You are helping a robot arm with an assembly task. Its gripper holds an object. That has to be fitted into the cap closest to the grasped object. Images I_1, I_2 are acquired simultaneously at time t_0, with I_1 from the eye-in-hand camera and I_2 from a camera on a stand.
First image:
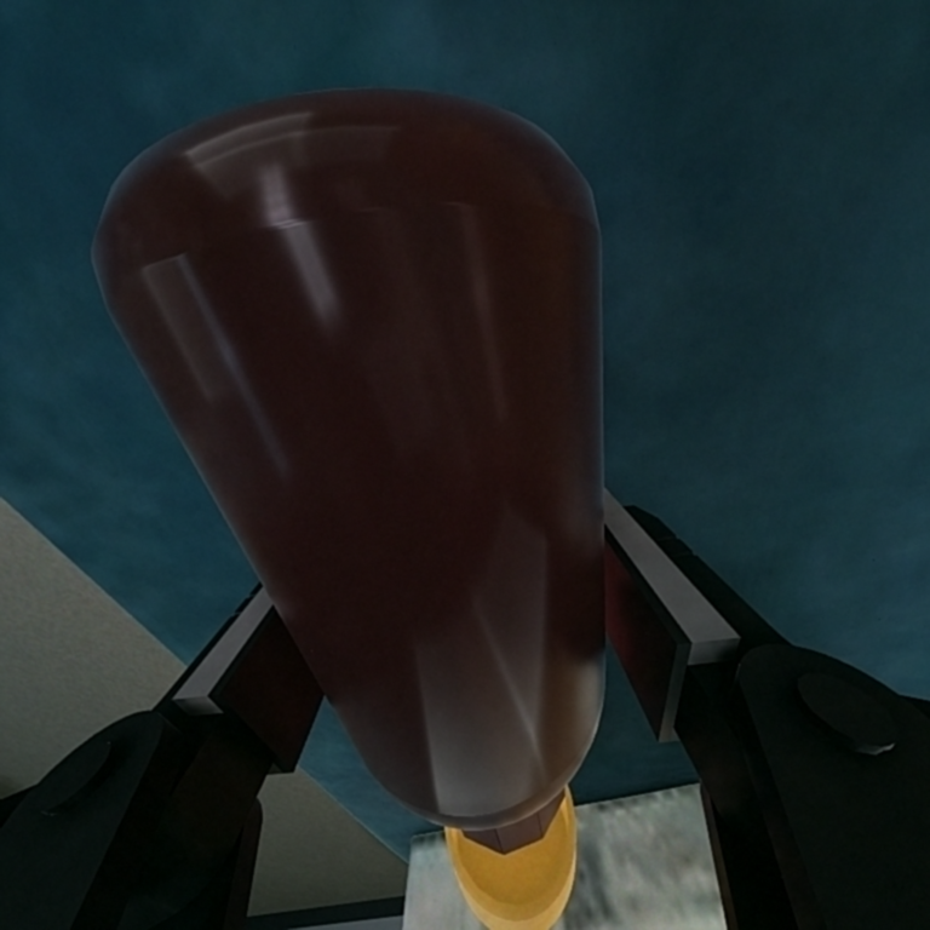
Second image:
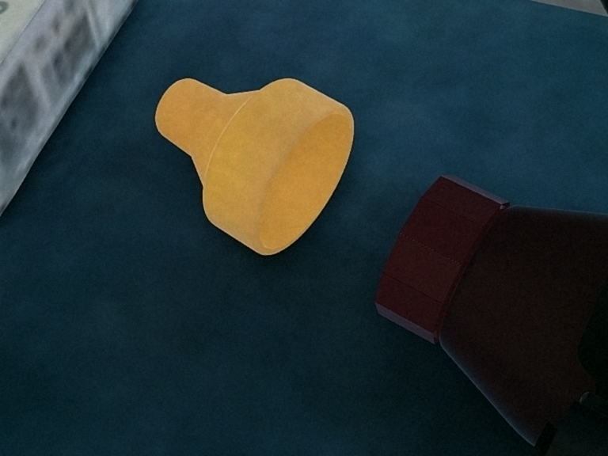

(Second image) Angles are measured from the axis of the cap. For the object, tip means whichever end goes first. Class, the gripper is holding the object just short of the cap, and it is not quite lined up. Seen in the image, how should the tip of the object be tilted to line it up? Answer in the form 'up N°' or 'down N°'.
up 3°
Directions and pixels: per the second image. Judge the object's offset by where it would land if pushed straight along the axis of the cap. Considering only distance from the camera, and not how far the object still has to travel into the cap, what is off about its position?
It is too close to the camera
